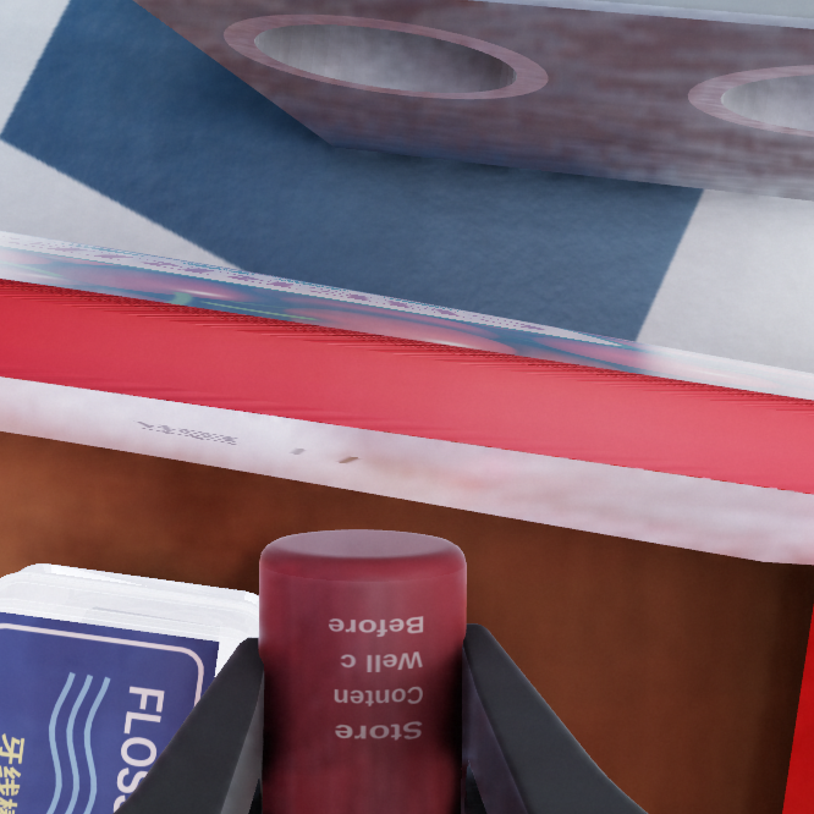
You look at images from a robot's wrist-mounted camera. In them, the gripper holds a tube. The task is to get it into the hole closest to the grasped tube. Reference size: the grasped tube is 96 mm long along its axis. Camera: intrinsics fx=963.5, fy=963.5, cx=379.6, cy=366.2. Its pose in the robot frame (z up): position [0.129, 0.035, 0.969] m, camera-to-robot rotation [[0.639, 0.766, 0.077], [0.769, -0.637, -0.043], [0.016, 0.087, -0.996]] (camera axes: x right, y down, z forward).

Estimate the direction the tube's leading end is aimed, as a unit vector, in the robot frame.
[-0.76, 0.64, -0.09]
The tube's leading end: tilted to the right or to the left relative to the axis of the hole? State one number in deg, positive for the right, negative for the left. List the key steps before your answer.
Leading end at (362, 542)
20 mm back along its center line: (361, 725)
If it were straight, that would be at (338, 717)
The difference has a component of 23.0 px to the right
At about 9.07 px/mm, that's 23.0 / 9.07 = 2.5 mm
Its back end leans asin(2.5 / 20) = 7° that way, so its leading end points to the left
Answer: -7
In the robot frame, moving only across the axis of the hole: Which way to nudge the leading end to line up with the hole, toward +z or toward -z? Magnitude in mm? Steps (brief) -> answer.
Move to the right ≈ -4.5 mm, along [0.74, 0.68, 0.01]
Move further from the camera ≈ 0.0 mm, along [0.01, 0.01, -1.00]
z: -4.5 × 0.01 + 0.0 × -1.0 = 0.0 mm
Answer: 0.0 mm
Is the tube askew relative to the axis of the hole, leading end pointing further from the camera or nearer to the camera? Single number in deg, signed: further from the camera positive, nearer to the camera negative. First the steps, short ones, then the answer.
If it were straight, the tube would be seen about 105° from end-on
It's seen about 100° from end-on
Its back end leans 105 - 100 = 5° nearer to the camera, so its leading end points further from the camera
Answer: 5
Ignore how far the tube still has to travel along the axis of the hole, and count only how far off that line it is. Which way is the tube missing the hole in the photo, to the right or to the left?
It's missing it to the right.
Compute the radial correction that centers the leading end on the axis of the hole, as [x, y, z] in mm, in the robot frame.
[-3.3, -3.0, 0.0]
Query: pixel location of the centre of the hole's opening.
(385, 62)
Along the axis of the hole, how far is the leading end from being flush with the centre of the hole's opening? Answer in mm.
51.1 mm
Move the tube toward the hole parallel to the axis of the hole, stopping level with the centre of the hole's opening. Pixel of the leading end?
(427, 68)
